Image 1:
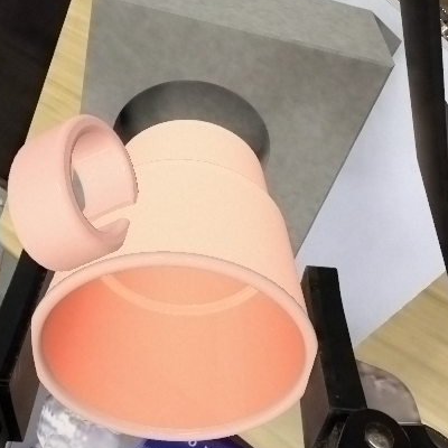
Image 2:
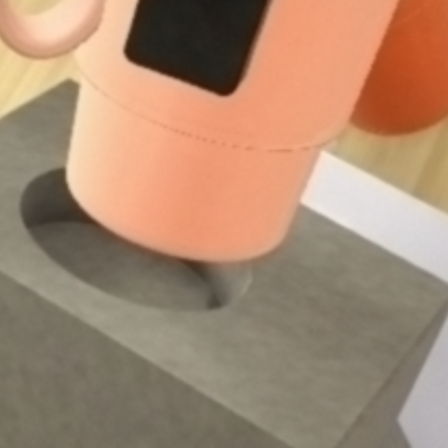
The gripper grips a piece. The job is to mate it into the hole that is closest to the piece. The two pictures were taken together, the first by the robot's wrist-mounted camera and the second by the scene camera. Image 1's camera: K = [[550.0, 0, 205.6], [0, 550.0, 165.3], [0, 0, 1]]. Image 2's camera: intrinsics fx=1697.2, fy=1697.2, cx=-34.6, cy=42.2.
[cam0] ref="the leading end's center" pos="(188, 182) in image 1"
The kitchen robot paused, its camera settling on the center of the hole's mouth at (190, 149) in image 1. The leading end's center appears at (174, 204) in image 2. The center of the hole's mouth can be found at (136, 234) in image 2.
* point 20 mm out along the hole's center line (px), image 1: (185, 190)
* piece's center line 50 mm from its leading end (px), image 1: (177, 305)
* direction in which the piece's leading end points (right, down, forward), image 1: [0.03, -0.57, 0.82]
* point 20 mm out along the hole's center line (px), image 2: (166, 156)
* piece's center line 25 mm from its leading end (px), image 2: (205, 98)
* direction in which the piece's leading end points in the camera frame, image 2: [-0.20, 0.89, 0.40]
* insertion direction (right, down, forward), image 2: [-0.27, 0.86, 0.44]
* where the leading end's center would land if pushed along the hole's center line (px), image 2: (158, 244)
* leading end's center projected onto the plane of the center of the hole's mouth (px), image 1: (191, 161)
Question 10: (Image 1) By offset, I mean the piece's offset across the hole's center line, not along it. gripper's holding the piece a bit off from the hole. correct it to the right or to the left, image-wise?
to the left
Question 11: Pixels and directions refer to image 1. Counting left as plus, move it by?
0.7 mm
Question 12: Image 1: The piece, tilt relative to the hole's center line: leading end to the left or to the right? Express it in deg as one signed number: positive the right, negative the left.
-1
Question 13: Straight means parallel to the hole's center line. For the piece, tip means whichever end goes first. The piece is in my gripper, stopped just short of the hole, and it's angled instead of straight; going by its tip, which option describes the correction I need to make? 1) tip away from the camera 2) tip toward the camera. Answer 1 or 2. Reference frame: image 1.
2
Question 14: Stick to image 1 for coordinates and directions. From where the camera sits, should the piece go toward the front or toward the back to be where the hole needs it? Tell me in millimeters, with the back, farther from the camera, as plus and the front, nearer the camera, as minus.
-5.0 mm
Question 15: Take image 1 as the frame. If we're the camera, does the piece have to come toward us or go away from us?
toward us
